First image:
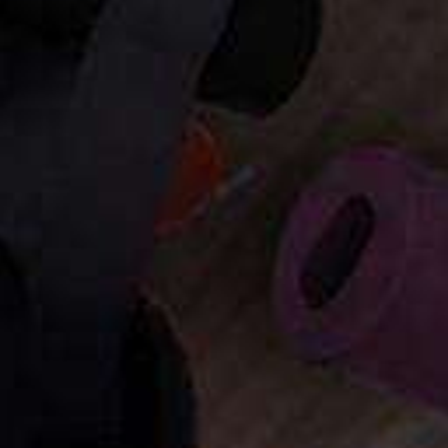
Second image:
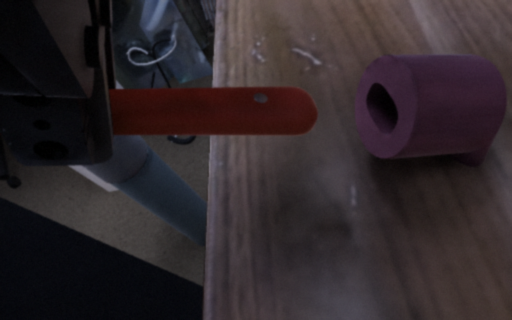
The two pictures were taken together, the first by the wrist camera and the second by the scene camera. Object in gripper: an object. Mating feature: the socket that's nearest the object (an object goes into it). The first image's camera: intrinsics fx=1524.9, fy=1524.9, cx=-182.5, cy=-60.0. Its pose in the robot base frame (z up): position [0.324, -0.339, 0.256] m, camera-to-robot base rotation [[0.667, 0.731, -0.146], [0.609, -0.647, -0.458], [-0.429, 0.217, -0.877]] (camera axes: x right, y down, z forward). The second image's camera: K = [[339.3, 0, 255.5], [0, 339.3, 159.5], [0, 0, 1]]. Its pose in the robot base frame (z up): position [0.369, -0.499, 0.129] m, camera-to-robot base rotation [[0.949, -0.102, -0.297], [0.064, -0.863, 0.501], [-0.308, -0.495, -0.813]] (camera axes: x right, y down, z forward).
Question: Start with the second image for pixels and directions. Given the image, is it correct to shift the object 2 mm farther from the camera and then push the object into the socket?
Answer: No. That move goes the wrong way. Swing the object's tail end 2° down in the image, pivoting on its leading end. Move the object 2 mm closer to the camera. Then guide it straight in.
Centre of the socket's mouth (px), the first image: (336, 251)
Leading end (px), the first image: (204, 187)
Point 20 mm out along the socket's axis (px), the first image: (219, 205)
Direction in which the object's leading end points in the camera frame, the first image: [0.91, 0.36, 0.21]
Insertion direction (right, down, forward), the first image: [0.91, 0.37, 0.16]
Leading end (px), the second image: (314, 110)
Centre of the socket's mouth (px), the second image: (381, 108)
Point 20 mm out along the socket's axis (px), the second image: (324, 110)
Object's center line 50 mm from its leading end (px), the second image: (149, 110)
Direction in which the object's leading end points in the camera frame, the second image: [0.96, -0.04, 0.27]
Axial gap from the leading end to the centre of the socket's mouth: 23 mm
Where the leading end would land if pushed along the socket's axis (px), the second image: (378, 107)
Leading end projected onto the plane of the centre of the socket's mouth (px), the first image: (339, 241)

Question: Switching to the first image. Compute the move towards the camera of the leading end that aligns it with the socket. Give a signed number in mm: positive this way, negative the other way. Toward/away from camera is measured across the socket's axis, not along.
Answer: 0
